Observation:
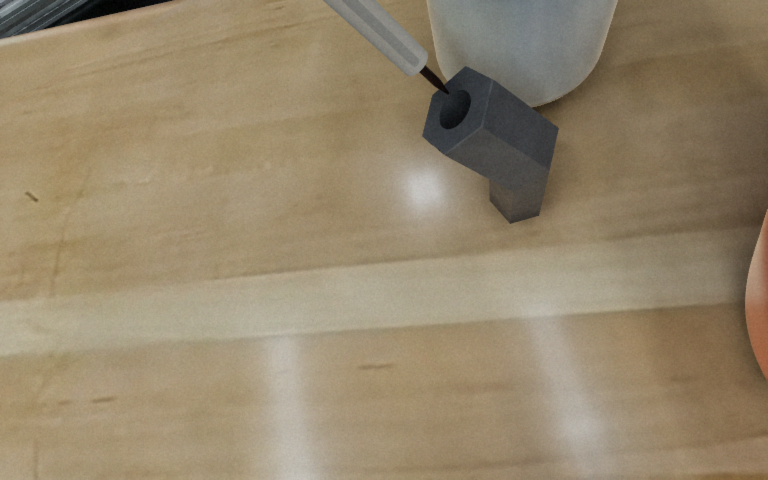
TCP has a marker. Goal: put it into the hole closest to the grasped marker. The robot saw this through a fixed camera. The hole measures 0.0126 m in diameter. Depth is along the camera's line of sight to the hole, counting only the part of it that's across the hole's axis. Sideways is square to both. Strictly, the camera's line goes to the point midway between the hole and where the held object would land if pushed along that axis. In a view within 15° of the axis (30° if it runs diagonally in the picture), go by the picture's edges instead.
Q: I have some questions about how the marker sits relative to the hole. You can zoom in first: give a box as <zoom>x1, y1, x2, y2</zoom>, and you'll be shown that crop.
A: <zoom>360, 10, 490, 140</zoom>
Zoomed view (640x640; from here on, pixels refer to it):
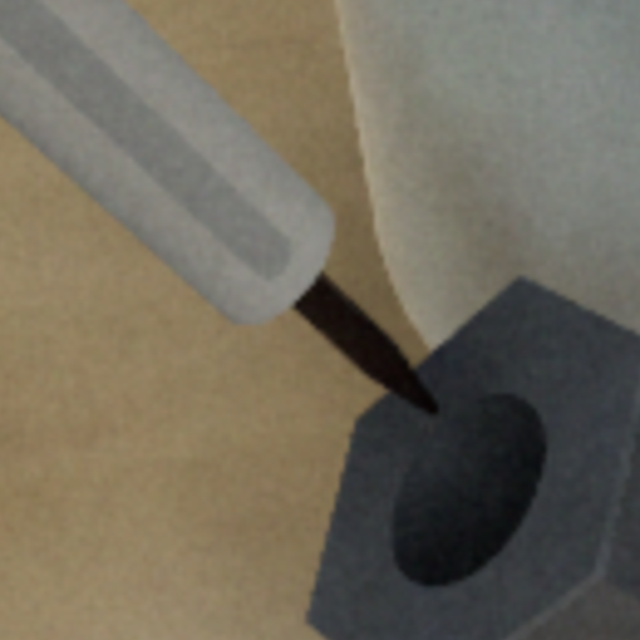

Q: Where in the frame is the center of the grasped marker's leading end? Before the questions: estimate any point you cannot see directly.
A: (434, 410)

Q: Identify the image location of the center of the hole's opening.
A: (465, 490)

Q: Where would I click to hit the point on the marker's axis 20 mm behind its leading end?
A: (230, 218)

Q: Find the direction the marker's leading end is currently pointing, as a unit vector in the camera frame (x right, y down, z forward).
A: [0.65, 0.31, 0.69]

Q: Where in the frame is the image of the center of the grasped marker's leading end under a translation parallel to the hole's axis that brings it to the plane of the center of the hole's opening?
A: (471, 434)

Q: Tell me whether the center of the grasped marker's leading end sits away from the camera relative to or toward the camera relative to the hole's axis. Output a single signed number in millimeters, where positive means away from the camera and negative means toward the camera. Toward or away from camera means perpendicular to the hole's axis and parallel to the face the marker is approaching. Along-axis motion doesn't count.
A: 2.6

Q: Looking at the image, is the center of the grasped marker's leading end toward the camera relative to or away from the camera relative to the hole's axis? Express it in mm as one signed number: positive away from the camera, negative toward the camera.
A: 2.6

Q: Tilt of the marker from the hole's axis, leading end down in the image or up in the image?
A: Down

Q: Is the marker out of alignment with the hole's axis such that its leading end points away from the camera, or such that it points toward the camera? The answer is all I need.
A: Away

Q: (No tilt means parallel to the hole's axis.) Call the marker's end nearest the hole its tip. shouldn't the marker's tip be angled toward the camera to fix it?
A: yes
